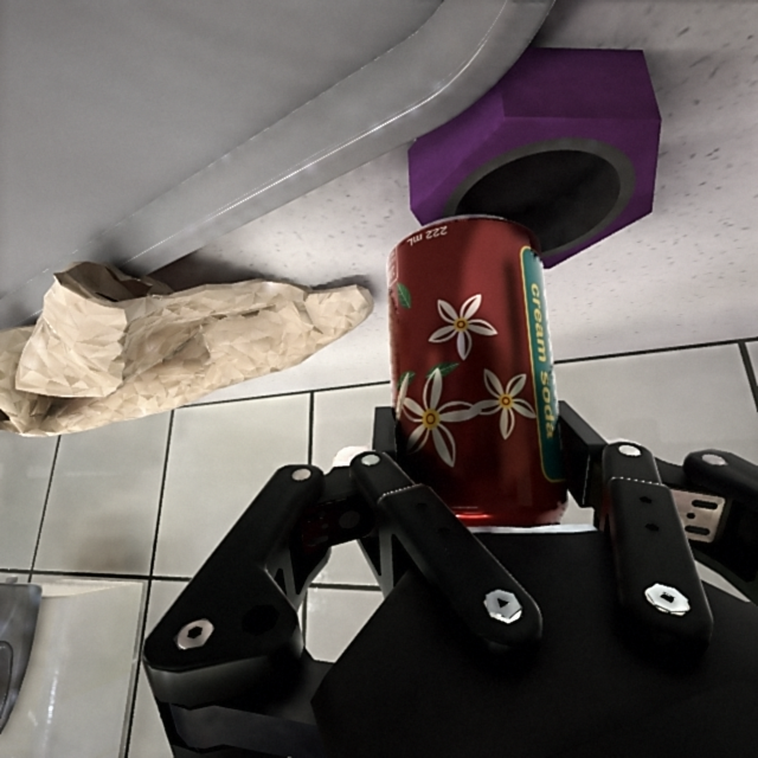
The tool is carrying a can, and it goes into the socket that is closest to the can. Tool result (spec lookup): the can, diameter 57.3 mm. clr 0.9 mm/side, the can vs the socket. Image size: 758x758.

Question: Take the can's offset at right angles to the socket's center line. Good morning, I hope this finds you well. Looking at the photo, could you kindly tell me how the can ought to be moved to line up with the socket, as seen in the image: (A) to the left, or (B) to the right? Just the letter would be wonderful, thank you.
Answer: B
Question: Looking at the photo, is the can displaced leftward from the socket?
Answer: Yes
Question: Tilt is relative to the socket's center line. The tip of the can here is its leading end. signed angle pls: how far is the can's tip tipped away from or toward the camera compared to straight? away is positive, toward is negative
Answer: -6°
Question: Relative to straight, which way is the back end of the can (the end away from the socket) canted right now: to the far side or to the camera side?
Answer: Far side
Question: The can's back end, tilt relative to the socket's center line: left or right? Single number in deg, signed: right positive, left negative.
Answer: -1
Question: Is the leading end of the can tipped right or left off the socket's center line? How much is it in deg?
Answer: 1° right
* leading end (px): [460, 247]
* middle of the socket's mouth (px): [532, 212]
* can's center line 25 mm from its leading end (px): [464, 309]
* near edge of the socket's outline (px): [533, 153]
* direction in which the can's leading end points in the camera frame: [-0.03, -0.98, 0.20]
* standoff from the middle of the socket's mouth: 1.1 cm
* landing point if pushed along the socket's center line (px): [458, 224]
